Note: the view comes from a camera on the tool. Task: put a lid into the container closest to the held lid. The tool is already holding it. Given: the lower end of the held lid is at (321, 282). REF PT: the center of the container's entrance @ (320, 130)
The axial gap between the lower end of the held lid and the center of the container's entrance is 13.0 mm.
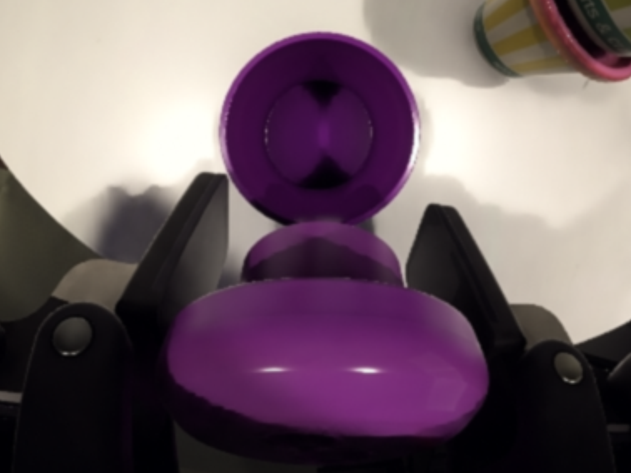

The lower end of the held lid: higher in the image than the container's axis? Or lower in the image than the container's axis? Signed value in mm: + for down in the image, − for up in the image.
27
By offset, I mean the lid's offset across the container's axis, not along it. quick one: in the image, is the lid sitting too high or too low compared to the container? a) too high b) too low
b
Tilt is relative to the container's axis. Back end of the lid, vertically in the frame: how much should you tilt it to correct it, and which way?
26°, up
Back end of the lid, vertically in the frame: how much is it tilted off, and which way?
26°, down
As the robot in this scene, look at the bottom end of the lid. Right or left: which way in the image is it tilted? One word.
right
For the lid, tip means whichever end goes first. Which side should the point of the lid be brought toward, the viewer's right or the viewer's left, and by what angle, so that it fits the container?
The viewer's left, 2°
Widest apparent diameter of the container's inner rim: 189 px
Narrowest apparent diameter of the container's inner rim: 183 px
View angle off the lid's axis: 51 deg
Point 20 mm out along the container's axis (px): (321, 126)
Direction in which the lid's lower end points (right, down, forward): [-0.05, -0.61, 0.79]
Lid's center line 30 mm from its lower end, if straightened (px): (328, 402)
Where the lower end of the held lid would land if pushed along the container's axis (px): (320, 257)
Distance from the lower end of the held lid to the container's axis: 27 mm
